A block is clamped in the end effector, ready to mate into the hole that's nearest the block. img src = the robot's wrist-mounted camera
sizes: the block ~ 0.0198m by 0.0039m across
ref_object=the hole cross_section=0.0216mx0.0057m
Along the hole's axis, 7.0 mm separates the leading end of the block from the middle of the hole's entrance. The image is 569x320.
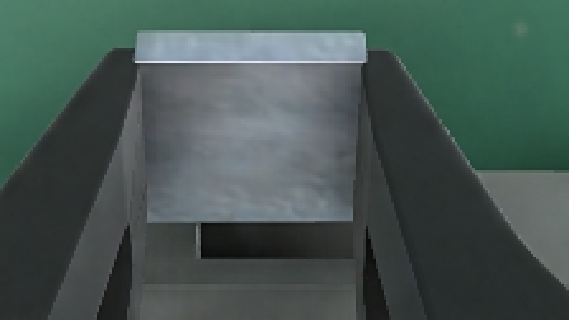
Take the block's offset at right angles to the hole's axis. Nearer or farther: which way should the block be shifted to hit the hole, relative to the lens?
Farther
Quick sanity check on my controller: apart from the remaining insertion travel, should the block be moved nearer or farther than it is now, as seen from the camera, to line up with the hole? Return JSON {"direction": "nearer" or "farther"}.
{"direction": "farther"}
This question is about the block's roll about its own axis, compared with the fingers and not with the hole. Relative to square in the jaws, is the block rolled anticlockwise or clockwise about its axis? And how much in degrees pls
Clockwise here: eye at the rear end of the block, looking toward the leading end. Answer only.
0 degrees
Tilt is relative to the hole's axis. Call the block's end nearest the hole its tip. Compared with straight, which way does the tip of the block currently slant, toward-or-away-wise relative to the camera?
Away from the camera
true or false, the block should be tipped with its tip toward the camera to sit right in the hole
true
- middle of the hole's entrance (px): x=306, y=234
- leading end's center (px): x=251, y=205
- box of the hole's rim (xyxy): [193, 211, 417, 258]
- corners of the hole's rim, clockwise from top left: x=198, y=211, x=413, y=212, x=417, y=258, x=193, y=258
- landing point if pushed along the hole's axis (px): x=252, y=257
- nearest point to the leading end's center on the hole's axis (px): x=306, y=183
